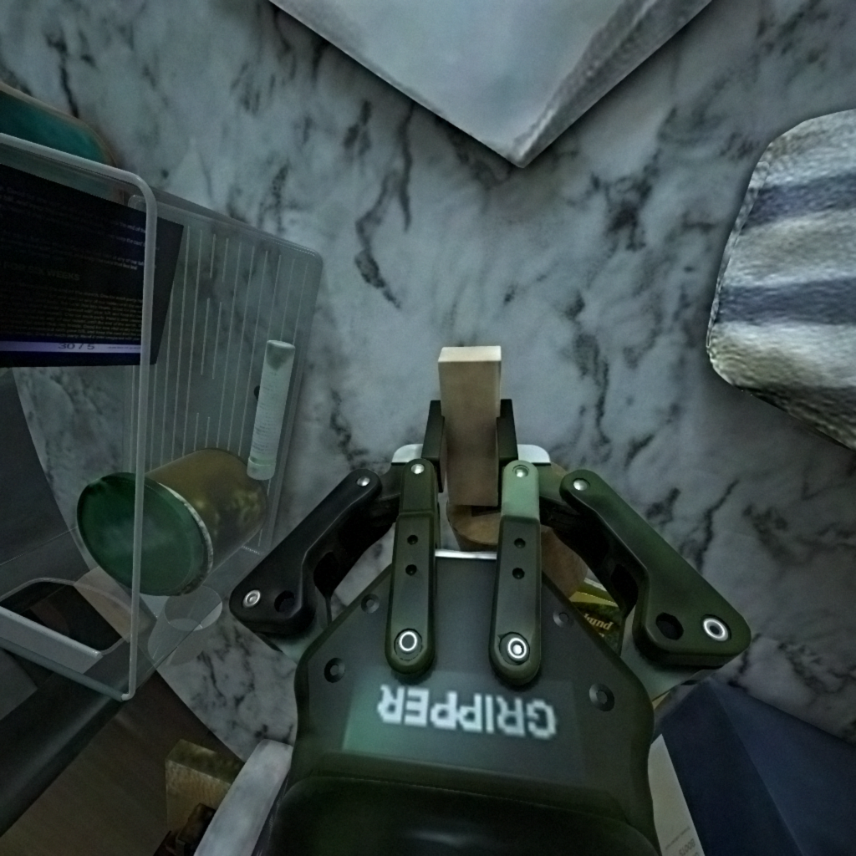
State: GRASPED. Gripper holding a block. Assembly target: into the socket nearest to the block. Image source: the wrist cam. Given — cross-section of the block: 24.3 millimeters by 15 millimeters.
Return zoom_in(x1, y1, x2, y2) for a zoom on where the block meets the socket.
zoom_in(380, 340, 640, 600)
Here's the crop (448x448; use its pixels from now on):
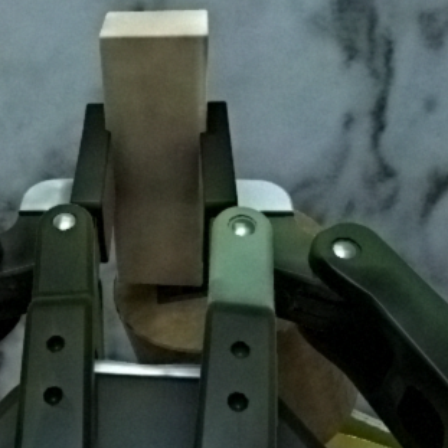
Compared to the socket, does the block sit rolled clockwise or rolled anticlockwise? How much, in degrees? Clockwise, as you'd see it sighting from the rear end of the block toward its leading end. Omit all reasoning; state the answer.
2° clockwise
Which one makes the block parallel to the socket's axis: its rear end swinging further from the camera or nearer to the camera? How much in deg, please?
6° further
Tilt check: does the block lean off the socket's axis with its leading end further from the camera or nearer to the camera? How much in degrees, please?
6° further
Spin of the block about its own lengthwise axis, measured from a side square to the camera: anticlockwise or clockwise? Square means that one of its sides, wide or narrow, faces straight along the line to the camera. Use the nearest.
clockwise
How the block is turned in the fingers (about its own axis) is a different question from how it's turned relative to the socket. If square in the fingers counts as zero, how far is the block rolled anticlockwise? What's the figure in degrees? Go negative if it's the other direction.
-2
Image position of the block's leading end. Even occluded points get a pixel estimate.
[160, 267]
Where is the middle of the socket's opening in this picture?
[217, 265]
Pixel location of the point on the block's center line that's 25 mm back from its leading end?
[158, 200]
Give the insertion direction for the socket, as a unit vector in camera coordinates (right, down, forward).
[0.33, 0.84, 0.44]
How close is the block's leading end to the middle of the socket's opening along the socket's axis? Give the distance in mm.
6 mm
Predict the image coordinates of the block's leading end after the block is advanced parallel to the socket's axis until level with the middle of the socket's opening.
[165, 281]
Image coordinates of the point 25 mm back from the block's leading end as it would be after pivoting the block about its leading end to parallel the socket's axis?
[136, 199]
